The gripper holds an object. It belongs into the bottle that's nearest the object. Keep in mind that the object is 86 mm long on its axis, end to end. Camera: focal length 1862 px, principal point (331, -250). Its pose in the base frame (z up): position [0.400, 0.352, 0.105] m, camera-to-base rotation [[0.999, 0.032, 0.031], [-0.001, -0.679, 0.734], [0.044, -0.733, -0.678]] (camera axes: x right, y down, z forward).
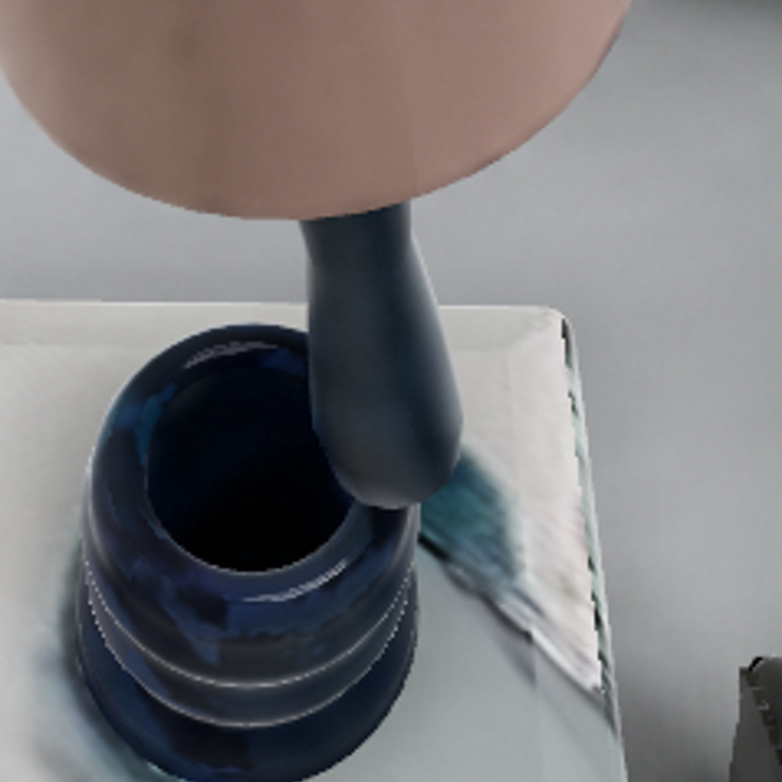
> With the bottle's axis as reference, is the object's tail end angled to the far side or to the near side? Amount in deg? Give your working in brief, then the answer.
If it were straight, the object would be seen about 27° from end-on
It's seen about 28° from end-on
Its tail end leans 28 - 27 = 1° to the far side, so its leading end points to the near side
Answer: 1 deg to the far side

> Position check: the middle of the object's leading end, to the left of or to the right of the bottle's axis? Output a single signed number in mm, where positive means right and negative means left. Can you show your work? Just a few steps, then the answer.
Leading end at (396, 460), bottle at (252, 455)
Gap along the axis ≈ 4.7 mm
Pushed straight in, it lands at (387, 524)
Its miss has a component of 140.1 px right
Scale that way ≈ 28.65 px/mm
Offset = 140.1 / 28.65 = 4.9 mm
Answer: 4.9

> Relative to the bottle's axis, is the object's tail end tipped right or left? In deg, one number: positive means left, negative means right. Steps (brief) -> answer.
Leading end at (396, 460)
20 mm back along its center line: (332, 79)
If it were straight, that would be at (449, 87)
The difference has a component of 117.4 px left
At about 39.13 px/mm, that's 117.4 / 39.13 = 3.0 mm
Its tail end leans asin(3.0 / 20) = 9° that way, so its leading end points right
Answer: 9

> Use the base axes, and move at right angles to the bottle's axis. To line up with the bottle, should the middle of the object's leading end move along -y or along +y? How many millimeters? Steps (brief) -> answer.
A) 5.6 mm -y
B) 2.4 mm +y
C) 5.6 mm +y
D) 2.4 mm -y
Move right ≈ -4.9 mm, along [1.00, -0.08, 0.00]
Move to the far side ≈ 2.0 mm, along [0.08, 1.00, 0.00]
y: -4.9 × -0.08 + 2.0 × 1.0 = 2.4 mm
Answer: B

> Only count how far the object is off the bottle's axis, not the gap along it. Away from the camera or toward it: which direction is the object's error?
Toward the camera.

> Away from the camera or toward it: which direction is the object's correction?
Away from the camera.

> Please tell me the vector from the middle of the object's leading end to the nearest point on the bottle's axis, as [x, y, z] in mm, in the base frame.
[-4.7, 2.4, 0.0]

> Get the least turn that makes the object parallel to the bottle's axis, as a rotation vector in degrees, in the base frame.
[1, 9, 0]

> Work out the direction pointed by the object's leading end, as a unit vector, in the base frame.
[0.15, -0.02, -0.99]

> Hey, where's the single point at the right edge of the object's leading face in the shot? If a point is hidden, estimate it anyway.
(464, 461)

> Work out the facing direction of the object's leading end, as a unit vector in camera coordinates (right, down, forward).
[0.11, 0.74, 0.66]
